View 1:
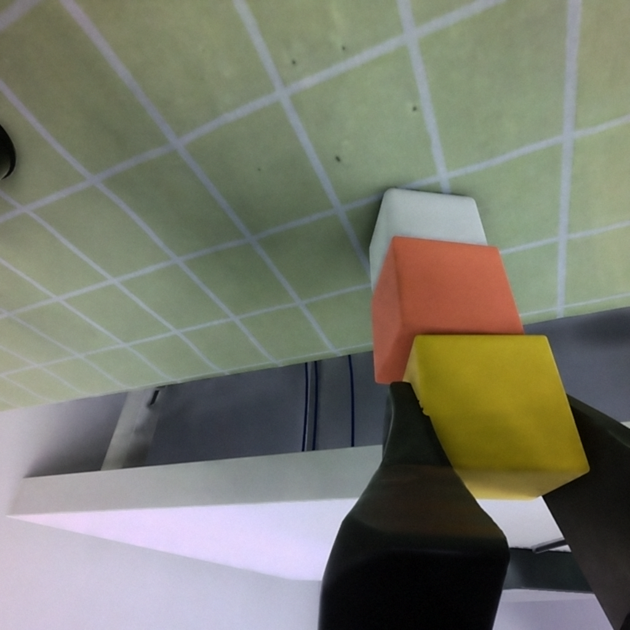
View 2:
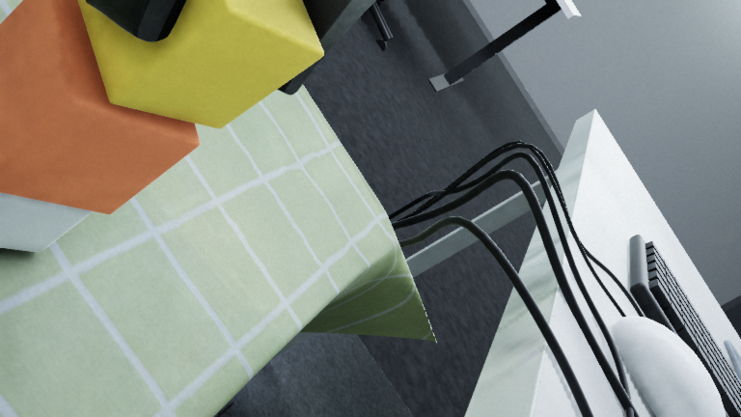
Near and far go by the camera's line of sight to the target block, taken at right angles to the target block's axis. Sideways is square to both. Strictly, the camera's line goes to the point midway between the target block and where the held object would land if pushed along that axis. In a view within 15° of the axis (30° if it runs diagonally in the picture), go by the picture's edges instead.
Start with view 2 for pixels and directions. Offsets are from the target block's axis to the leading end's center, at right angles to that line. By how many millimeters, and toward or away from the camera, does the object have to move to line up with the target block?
5.7 mm toward the camera.

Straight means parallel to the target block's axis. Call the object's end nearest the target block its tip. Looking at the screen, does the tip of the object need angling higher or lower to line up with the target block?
Lower

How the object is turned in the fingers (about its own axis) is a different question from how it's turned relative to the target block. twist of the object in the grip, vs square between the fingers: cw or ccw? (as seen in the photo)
ccw

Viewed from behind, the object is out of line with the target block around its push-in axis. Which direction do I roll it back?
Clockwise
